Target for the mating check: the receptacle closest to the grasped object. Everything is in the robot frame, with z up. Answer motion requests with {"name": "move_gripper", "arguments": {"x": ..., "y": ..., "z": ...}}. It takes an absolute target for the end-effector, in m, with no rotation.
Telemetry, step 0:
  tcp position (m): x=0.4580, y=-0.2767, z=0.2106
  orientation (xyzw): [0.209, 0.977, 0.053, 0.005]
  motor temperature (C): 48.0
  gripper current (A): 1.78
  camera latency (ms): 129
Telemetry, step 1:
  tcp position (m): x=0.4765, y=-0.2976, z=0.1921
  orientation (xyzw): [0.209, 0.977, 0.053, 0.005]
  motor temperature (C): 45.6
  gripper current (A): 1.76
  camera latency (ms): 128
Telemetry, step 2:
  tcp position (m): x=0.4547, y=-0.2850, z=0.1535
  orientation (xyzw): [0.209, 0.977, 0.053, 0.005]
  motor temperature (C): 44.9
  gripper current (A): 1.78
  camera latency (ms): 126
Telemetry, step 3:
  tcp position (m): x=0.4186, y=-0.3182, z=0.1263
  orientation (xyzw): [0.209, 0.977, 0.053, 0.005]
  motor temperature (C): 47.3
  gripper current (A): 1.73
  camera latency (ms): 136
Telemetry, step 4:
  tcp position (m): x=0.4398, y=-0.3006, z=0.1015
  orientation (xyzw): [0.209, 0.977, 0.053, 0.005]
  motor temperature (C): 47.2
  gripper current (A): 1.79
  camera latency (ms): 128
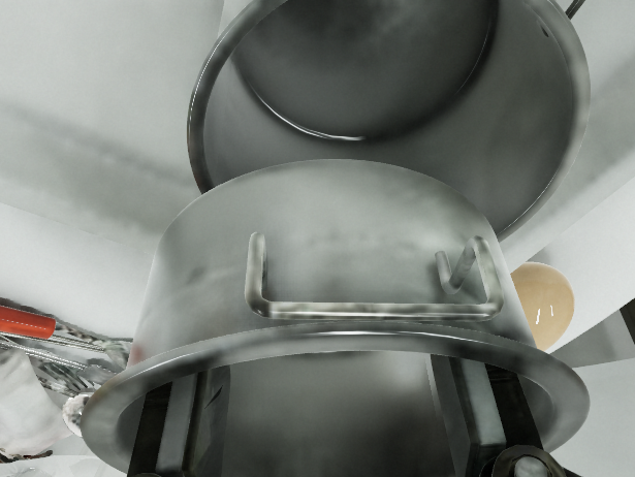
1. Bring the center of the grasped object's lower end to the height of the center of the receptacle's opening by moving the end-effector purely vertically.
{"name": "move_gripper", "arguments": {"x": 0.4398, "y": -0.3006, "z": 0.0868}}
